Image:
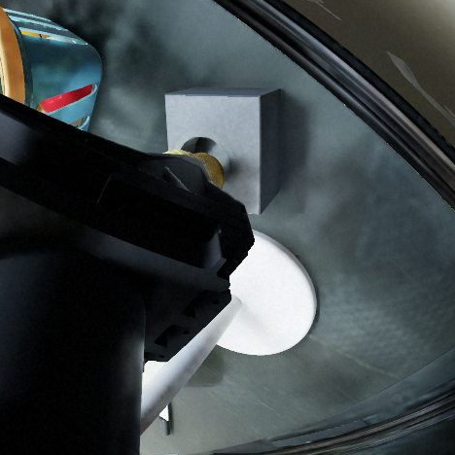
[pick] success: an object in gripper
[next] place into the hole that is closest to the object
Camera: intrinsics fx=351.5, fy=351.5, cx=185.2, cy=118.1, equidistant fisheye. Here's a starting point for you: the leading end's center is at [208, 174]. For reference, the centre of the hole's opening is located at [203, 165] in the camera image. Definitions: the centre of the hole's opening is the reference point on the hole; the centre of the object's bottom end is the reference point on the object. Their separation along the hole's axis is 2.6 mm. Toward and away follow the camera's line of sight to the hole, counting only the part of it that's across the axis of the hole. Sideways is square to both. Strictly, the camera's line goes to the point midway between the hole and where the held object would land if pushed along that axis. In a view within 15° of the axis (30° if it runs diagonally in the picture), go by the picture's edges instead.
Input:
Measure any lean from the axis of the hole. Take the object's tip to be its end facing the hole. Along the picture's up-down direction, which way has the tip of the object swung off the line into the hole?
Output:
Downward

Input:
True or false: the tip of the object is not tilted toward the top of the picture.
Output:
True

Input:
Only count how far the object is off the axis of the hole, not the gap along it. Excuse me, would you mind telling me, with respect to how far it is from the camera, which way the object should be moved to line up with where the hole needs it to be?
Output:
Farther from the camera

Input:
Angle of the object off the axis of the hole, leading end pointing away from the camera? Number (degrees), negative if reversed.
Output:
-6

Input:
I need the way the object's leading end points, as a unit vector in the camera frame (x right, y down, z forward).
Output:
[0.67, -0.08, 0.74]

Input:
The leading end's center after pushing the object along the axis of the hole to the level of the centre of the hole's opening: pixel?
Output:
[210, 172]

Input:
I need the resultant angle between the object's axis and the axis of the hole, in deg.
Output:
12°
